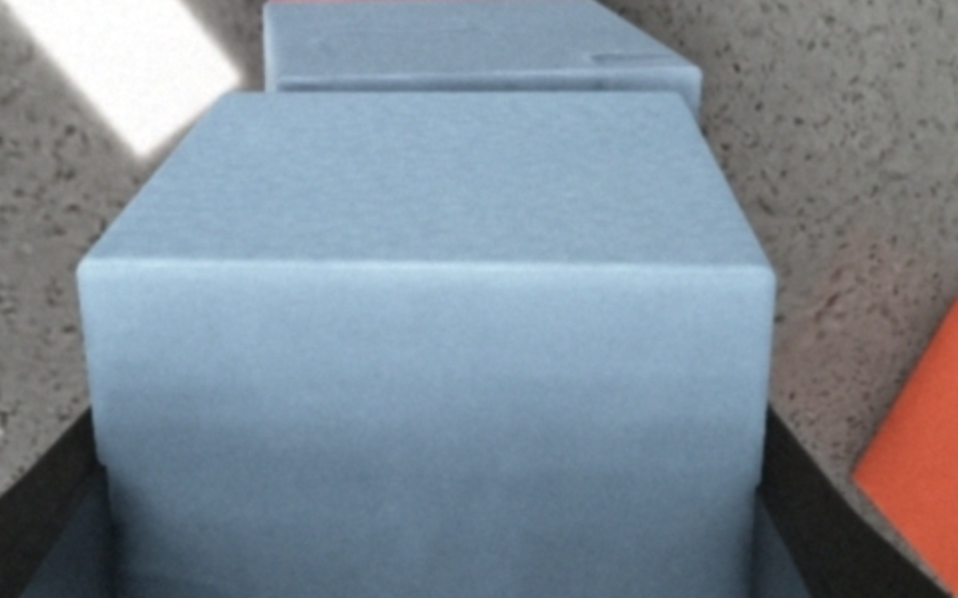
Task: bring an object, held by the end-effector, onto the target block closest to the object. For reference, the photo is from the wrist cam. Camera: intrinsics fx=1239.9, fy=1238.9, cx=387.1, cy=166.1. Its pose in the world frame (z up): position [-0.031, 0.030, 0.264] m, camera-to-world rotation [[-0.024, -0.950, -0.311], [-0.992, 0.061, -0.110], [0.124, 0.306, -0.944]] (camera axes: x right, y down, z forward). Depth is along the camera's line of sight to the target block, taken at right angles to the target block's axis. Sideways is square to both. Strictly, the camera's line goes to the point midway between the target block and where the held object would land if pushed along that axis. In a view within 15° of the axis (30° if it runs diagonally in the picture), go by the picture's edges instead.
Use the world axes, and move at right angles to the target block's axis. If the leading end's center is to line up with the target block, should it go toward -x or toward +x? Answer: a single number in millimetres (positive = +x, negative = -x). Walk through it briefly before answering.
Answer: Move to the right ≈ 6.6 mm, along [0.39, -0.92, 0.00]
Move away from the viewer ≈ 3.1 mm, along [-0.92, -0.39, 0.00]
x: 6.6 × 0.39 + 3.1 × -0.92 = -0.3 mm
=> -0.3

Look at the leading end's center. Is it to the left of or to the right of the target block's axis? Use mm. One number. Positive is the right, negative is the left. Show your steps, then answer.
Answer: Leading end at (449, 305), target block at (489, 271)
Gap along the axis ≈ 10.5 mm
Pushed straight on, it lands at (435, 273)
Its miss has a component of 48.9 px to the left
Scale that way ≈ 7.41 px/mm
Offset = 48.9 / 7.41 = 6.6 mm
=> -6.6

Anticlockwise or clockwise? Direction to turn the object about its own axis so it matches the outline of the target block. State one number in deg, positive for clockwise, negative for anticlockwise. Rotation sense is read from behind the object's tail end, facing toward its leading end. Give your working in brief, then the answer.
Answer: Across its leading end, its midline runs from (233, 302) to (671, 308)
Matched to the target block, that would run from (233, 296) to (671, 315)
So it's rolled about 2° anticlockwise
=> 2

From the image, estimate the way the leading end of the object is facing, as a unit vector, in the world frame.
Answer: [0.00, -0.21, -0.98]

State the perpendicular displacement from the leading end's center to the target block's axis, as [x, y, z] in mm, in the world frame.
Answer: [-0.3, -7.3, 0.0]

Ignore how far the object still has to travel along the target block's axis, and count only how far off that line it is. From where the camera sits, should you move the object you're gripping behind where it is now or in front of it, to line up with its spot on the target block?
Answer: Behind

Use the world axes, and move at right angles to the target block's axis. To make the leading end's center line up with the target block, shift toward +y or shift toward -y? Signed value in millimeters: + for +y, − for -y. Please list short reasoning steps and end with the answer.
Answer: Move to the right ≈ 6.6 mm, along [0.39, -0.92, 0.00]
Move away from the viewer ≈ 3.1 mm, along [-0.92, -0.39, 0.00]
y: 6.6 × -0.92 + 3.1 × -0.39 = -7.3 mm
=> -7.3

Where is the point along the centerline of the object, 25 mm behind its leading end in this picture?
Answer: (439, 402)

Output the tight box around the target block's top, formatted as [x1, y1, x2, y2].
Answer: [274, 66, 708, 464]

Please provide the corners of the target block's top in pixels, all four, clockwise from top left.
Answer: (274, 76), (708, 66), (675, 440), (282, 464)

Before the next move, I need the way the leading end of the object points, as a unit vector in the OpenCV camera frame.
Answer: [0.09, -0.31, 0.95]

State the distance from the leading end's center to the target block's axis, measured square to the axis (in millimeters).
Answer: 7.3
